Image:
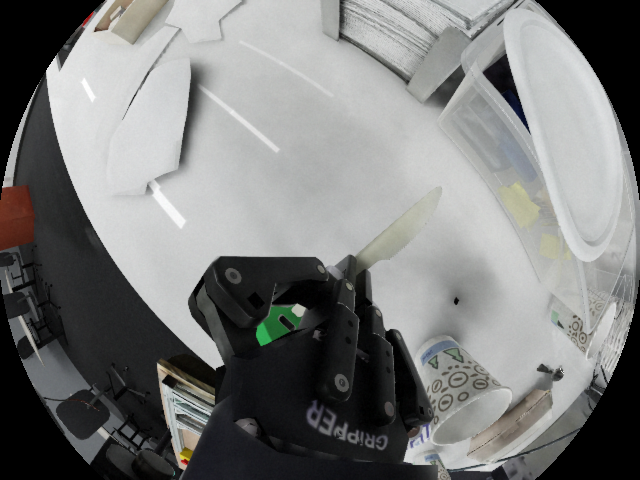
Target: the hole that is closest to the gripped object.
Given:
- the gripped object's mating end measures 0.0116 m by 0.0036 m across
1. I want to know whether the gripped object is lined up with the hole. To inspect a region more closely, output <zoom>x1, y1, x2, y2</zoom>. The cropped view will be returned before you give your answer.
<zoom>240, 260, 340, 360</zoom>
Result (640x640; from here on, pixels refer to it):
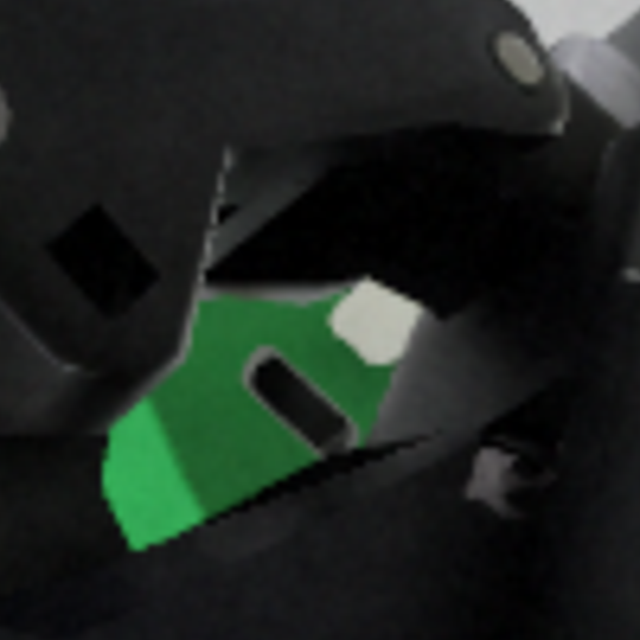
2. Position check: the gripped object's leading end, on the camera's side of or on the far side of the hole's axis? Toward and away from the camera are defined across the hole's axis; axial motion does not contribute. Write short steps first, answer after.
Leading end at (352, 340), hole at (301, 406)
Gap along the axis ≈ 9.7 mm
Pushed straight in, it lands at (309, 373)
Its miss has a component of 26.3 px away from the camera
Scale that way ≈ 4.88 px/mm
Offset = 26.3 / 4.88 = 5.4 mm
So: Far side
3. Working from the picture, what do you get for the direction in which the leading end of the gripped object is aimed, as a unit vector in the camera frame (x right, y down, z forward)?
[-0.68, 0.63, 0.38]
